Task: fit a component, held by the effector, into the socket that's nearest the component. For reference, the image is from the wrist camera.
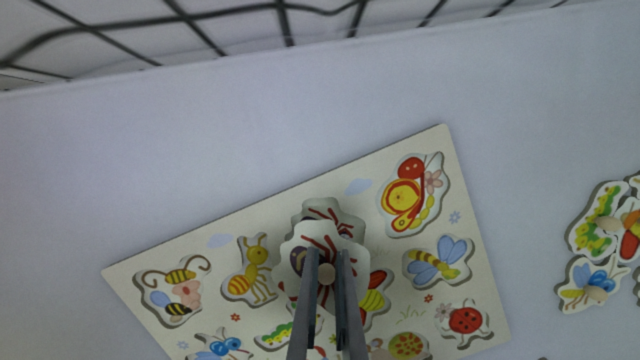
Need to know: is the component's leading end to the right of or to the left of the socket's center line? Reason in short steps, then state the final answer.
Leading end at (321, 266), socket at (326, 234)
Gap along the axis ≈ 31.4 mm
Pushed straight in, it lands at (320, 242)
Its miss has a component of 6.4 px to the left
Scale that way ≈ 1.23 px/mm
Offset = 6.4 / 1.23 = 5.2 mm
=> left

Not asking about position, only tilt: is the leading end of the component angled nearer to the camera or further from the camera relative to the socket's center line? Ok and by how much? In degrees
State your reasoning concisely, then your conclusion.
Leading end at (321, 266)
10 mm back along its center line: (322, 271)
If it were straight, that would be at (322, 276)
The difference has a component of 4.4 px nearer to the camera
At about 1.39 px/mm, that's 4.4 / 1.39 = 3.2 mm
Its back end leans asin(3.2 / 10) = 19° that way, so its leading end points further from the camera
=> further, 19°

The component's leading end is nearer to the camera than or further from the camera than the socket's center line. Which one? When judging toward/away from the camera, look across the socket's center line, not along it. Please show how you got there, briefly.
Leading end at (321, 266), socket at (326, 234)
Gap along the axis ≈ 31.4 mm
Pushed straight in, it lands at (320, 242)
Its miss has a component of 7.7 px further from the camera
Scale that way ≈ 1.11 px/mm
Offset = 7.7 / 1.11 = 6.9 mm
=> further

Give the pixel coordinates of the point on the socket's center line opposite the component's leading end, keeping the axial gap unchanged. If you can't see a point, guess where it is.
(328, 256)

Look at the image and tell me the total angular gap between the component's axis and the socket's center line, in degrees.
19°
